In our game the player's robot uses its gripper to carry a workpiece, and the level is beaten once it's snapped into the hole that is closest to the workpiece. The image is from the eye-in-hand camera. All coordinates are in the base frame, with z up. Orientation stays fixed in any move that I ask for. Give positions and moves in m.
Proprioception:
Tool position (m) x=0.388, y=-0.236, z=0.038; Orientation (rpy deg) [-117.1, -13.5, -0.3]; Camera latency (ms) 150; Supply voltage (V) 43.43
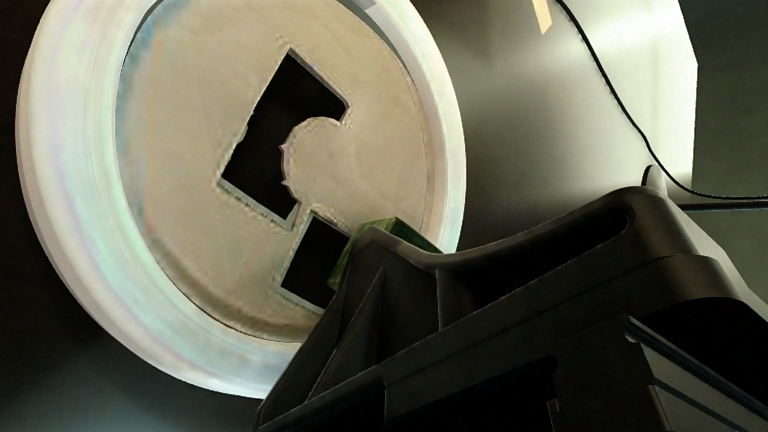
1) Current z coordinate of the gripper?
0.038

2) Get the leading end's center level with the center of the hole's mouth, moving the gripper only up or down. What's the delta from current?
x=0.000, y=0.000, z=-0.004

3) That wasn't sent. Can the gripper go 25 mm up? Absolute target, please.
x=0.388, y=-0.236, z=0.063
